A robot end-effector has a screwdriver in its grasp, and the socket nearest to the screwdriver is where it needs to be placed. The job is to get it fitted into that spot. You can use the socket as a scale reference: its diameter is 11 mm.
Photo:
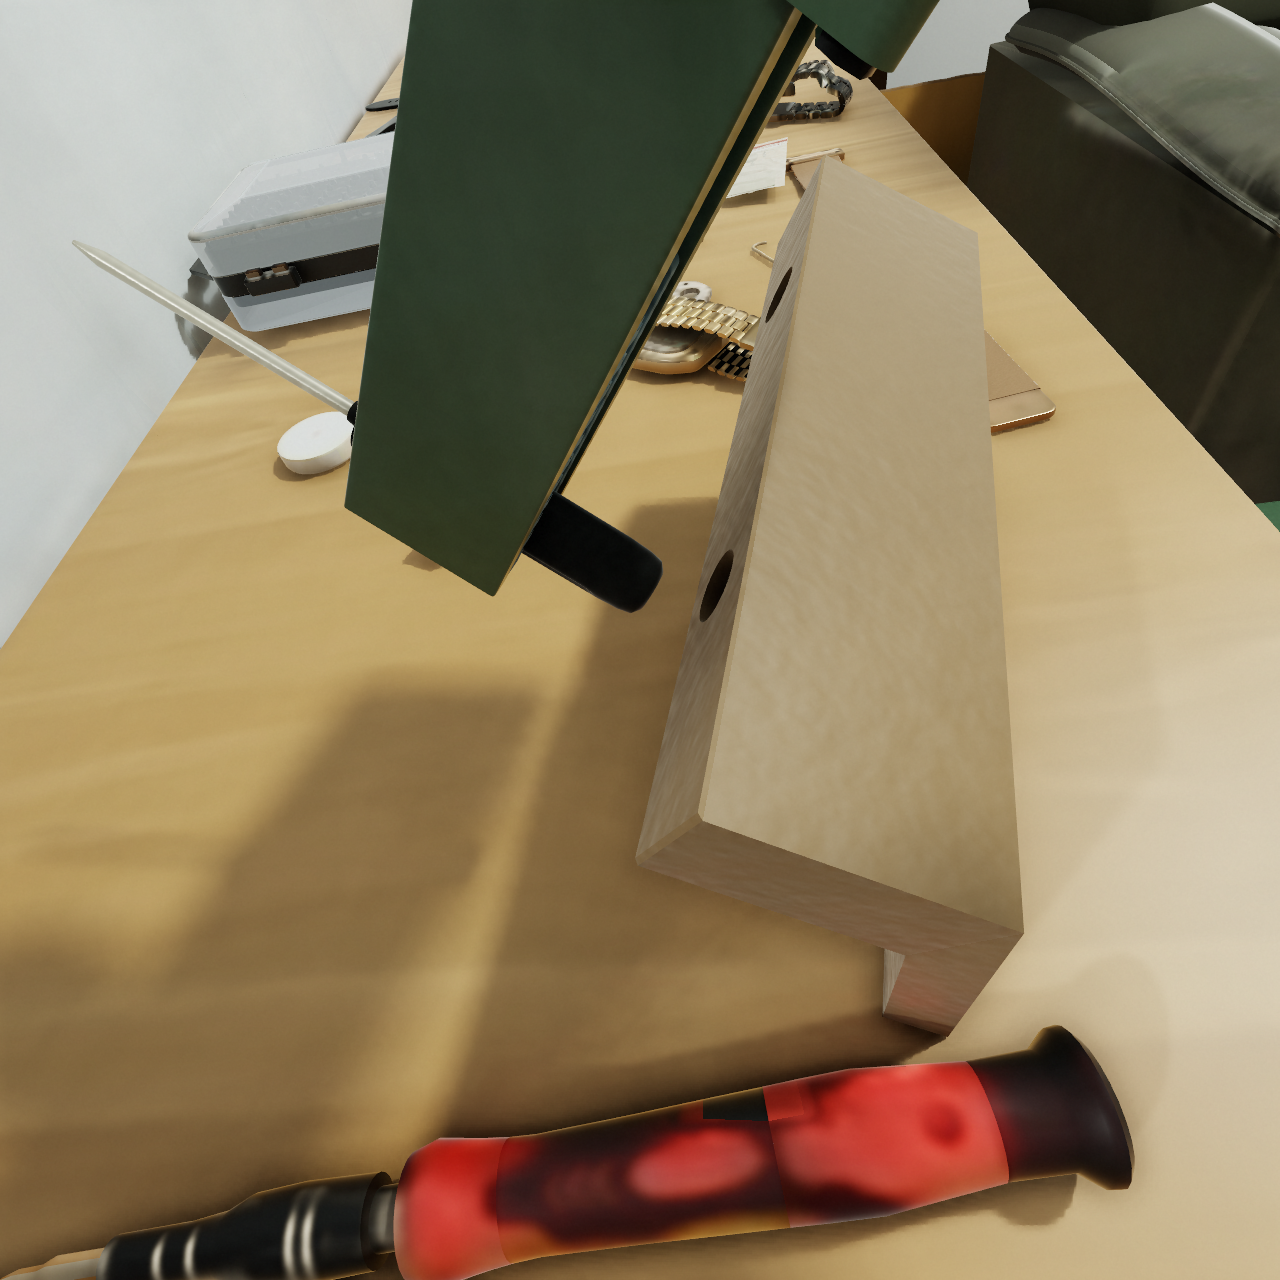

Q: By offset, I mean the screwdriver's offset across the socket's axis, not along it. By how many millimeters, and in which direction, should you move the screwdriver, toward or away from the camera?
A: 8.6 mm toward the camera
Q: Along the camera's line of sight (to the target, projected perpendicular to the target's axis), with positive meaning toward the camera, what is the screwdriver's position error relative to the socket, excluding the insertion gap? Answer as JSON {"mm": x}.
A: {"mm": -8.6}
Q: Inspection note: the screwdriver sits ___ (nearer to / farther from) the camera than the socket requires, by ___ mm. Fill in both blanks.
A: Farther from, 8.6 mm
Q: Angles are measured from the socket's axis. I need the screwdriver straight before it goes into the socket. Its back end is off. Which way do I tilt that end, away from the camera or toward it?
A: Toward the camera.
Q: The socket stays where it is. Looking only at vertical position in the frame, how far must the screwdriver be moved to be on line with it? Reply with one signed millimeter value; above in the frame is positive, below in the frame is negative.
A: +4.1 mm
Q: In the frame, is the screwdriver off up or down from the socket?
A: down
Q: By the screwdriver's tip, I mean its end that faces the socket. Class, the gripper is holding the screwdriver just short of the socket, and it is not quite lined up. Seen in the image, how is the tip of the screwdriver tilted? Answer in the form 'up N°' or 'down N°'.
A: down 9°
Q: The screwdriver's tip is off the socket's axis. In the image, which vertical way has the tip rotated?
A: Down
